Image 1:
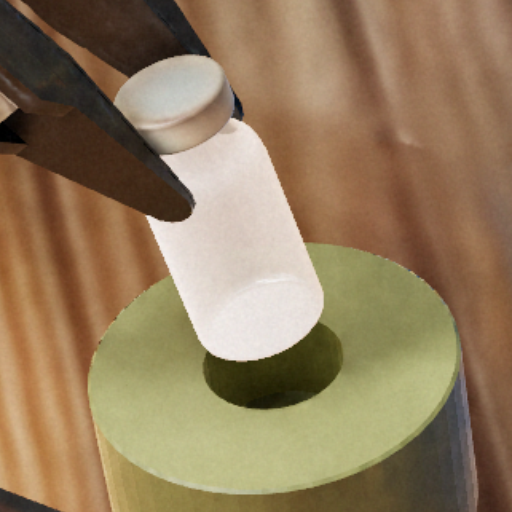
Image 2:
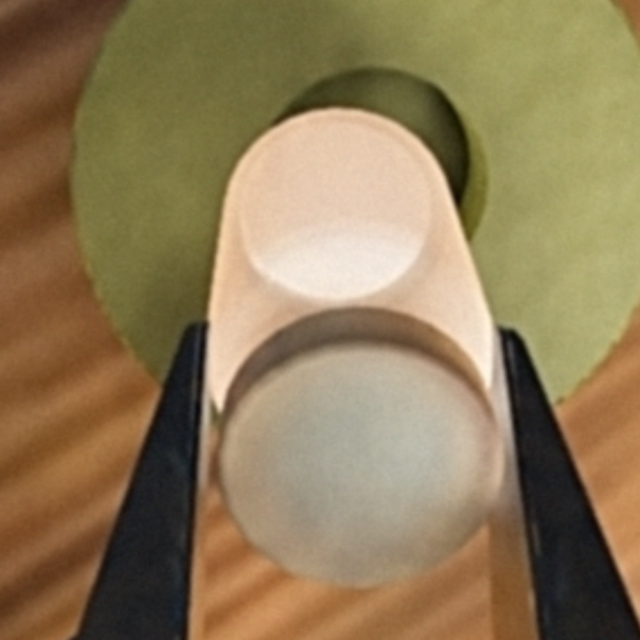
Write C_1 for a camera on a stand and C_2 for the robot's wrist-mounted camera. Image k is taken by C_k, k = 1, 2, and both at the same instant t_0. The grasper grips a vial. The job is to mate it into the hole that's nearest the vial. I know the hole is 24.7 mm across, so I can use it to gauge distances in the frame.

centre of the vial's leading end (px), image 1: (263, 321)
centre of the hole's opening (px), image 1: (273, 361)
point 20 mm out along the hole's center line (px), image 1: (258, 274)
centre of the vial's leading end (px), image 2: (337, 212)
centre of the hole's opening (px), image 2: (373, 182)
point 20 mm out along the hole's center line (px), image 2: (380, 212)
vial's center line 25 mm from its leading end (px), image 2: (346, 312)
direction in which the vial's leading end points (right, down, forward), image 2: [-0.09, -0.35, 0.93]
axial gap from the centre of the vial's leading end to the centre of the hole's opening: 5.6 mm
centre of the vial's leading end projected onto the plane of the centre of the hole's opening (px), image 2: (336, 204)
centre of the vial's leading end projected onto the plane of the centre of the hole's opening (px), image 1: (267, 345)
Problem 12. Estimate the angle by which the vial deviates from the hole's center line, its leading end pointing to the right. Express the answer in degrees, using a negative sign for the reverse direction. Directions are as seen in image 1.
10
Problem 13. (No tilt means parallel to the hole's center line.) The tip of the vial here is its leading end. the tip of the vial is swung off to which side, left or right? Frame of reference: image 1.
right
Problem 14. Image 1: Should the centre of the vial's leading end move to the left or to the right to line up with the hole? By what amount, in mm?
0.5 mm right
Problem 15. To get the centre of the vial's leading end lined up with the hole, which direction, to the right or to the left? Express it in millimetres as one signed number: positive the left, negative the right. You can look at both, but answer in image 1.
-0.5
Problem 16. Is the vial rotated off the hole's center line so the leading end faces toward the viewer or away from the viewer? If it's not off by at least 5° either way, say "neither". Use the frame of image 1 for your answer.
neither
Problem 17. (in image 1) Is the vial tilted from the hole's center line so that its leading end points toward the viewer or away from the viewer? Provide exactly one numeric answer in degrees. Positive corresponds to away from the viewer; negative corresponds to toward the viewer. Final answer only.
-3
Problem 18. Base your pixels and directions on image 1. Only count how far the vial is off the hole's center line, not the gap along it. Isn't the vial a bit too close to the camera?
No
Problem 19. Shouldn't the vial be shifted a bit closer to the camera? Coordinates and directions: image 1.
Yes
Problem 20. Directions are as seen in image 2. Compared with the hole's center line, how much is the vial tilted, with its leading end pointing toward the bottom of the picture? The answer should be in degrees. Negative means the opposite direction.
-11
